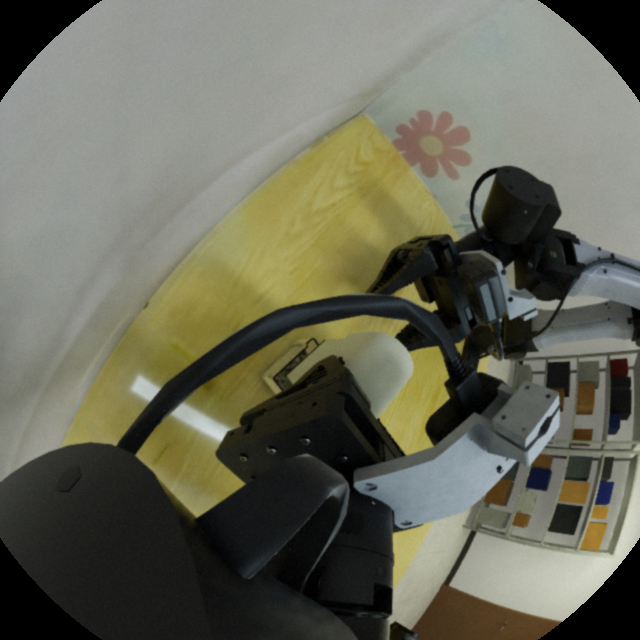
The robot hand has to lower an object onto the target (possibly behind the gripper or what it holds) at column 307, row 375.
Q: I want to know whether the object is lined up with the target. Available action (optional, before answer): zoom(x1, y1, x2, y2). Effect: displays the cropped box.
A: zoom(240, 280, 430, 470)
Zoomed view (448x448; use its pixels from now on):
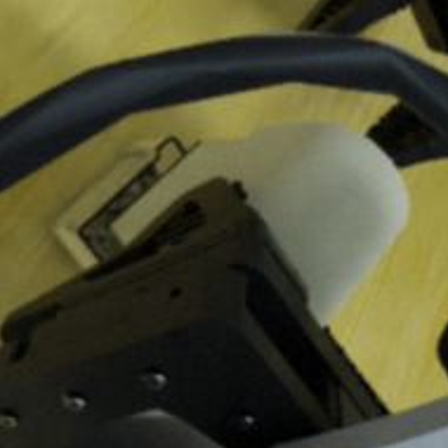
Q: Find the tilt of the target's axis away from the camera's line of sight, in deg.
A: 32
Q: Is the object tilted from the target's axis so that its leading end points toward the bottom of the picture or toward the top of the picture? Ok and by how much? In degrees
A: 2 deg up
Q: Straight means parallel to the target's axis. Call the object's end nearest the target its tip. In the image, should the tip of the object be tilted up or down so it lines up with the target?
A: down
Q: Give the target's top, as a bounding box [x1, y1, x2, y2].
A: [71, 132, 233, 317]
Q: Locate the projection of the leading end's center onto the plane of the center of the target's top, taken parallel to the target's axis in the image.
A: (168, 226)
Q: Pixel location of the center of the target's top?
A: (159, 224)
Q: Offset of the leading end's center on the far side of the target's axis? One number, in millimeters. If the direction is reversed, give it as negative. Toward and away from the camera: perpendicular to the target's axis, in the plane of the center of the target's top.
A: 4.5
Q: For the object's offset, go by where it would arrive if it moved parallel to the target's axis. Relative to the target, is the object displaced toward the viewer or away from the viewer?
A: Away from the viewer
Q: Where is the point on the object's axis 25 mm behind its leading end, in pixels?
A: (230, 237)
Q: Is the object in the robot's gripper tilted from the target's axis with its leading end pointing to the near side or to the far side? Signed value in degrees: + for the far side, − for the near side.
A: 2
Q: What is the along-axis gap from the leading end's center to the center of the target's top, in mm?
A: 15.8
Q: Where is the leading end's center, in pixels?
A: (191, 230)
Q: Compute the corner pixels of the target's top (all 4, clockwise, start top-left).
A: (71, 226), (174, 132), (233, 221), (143, 317)
